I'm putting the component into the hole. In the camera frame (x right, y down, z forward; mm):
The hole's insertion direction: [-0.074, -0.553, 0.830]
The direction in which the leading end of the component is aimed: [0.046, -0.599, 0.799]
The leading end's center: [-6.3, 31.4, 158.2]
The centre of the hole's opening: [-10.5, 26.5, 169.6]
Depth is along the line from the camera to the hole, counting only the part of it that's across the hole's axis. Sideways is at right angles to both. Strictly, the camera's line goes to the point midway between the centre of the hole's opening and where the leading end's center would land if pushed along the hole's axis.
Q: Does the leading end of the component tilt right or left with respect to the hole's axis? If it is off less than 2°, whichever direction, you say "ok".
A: right

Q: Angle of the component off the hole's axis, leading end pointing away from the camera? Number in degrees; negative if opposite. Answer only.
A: -3

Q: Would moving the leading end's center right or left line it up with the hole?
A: left
